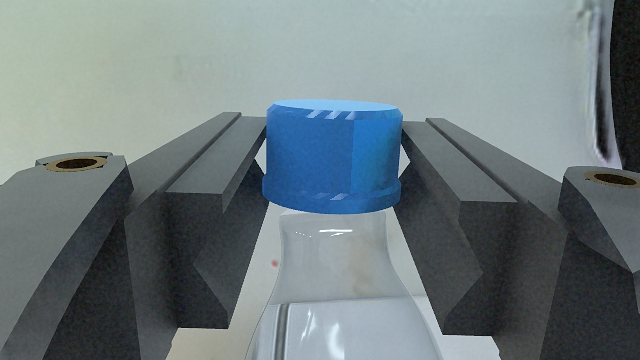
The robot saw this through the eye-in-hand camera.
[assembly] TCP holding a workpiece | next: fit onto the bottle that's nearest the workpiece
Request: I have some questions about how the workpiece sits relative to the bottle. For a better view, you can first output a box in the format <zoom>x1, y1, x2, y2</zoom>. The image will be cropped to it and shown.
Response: <zoom>220, 60, 430, 270</zoom>
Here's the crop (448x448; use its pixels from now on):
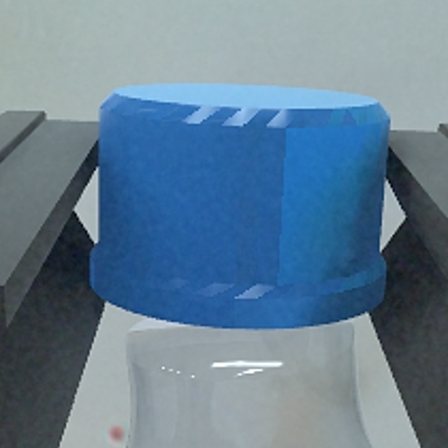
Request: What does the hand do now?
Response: Swing the workpiece's top 6° left, pivoting on its lower end. Then slide it straight on.
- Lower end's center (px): (237, 282)
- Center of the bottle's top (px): (239, 330)
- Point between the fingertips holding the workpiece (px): (238, 213)
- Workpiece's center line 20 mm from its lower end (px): (244, 102)
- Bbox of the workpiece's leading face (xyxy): [90, 246, 384, 330]
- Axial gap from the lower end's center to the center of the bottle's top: 6 mm
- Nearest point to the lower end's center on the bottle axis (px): (235, 283)
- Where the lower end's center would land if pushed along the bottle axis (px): (240, 328)
